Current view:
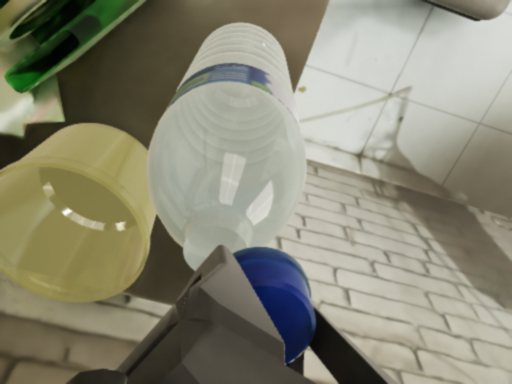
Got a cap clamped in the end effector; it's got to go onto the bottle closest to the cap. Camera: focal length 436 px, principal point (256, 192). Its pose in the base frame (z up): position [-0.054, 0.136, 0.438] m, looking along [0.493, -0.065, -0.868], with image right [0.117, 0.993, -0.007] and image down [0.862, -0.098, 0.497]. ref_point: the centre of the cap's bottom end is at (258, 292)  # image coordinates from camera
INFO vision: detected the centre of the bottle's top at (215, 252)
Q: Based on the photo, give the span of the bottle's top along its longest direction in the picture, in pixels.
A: 65 px

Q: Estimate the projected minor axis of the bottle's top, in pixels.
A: 51 px

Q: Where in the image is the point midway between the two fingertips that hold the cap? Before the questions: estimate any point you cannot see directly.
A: (255, 285)

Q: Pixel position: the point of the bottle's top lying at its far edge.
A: (214, 277)

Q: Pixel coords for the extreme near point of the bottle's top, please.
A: (216, 225)

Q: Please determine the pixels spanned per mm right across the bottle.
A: 2.5

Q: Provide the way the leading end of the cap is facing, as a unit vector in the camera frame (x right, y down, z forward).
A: [-0.05, -0.33, 0.94]

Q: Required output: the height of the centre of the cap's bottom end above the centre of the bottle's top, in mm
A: 26.4 mm

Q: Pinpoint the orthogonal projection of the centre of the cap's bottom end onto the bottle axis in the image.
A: (208, 299)

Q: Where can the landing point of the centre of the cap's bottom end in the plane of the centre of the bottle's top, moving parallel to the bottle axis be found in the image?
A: (258, 246)

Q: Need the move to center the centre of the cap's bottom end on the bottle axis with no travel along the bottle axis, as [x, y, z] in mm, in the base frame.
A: [1.1, -17.5, 0.0]

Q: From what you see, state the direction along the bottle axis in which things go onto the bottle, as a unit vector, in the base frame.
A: [0.00, 0.00, -1.00]

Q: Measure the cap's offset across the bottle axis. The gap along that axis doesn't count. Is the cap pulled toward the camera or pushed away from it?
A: pulled

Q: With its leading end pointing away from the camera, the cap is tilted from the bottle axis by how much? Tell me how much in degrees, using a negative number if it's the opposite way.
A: 10.5

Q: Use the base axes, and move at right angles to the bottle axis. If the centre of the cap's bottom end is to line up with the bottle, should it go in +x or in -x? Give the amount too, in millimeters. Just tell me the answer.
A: +x, 1.1 mm

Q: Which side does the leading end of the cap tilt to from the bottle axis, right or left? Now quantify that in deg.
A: Left, 2.3°

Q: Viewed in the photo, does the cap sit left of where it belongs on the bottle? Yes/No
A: No

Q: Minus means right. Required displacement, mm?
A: 16.9 mm
